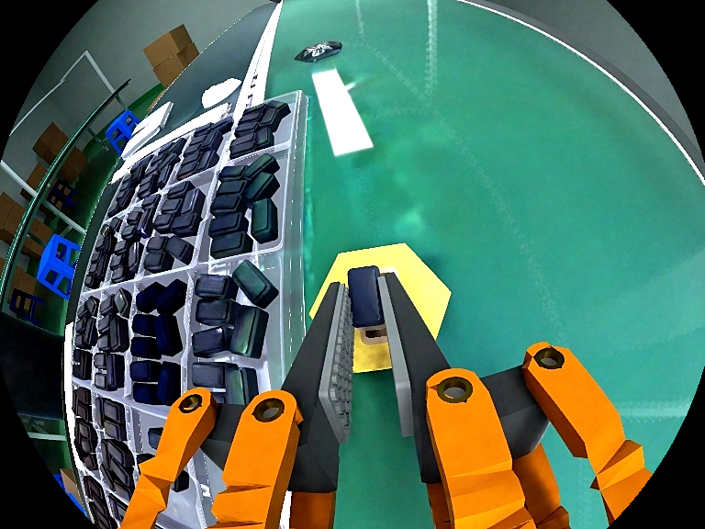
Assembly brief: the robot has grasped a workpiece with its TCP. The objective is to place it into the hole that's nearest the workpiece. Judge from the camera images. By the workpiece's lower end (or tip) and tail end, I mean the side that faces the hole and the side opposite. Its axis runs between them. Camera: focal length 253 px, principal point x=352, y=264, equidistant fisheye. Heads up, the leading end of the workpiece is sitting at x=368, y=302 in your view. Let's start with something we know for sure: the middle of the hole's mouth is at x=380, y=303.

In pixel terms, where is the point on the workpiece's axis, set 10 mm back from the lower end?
x=365, y=296
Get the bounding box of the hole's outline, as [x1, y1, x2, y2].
[357, 271, 404, 338]
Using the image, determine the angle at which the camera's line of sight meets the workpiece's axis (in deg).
16°
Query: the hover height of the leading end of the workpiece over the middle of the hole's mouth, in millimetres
1 mm
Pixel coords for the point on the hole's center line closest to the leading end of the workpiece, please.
x=380, y=303
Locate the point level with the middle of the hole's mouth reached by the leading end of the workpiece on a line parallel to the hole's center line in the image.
x=368, y=302
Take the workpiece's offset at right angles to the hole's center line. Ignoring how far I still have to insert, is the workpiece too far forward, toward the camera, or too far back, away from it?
It's too far back.
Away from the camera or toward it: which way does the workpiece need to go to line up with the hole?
toward
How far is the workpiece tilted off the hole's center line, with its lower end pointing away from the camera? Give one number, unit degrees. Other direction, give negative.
0
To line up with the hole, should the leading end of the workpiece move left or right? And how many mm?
Right, 5 mm
